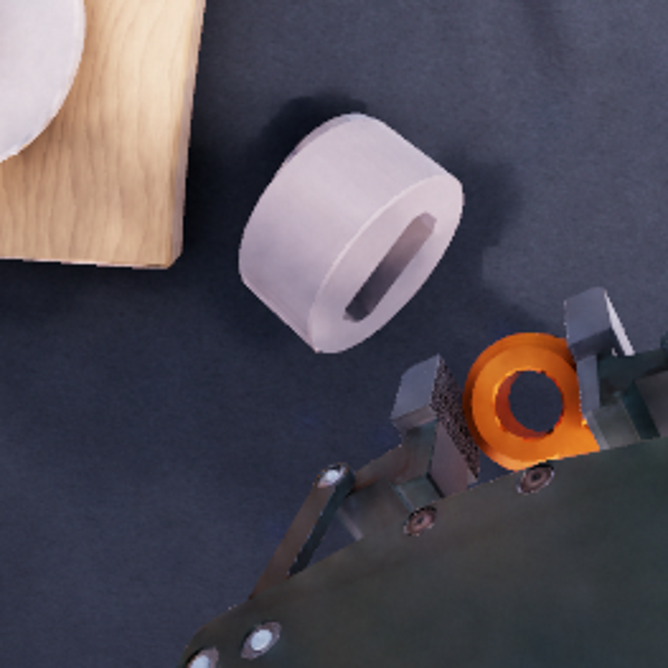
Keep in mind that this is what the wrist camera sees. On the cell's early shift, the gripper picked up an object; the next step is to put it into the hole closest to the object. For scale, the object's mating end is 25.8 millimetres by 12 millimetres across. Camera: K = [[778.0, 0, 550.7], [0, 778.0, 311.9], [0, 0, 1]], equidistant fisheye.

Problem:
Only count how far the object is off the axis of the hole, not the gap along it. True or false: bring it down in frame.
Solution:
False
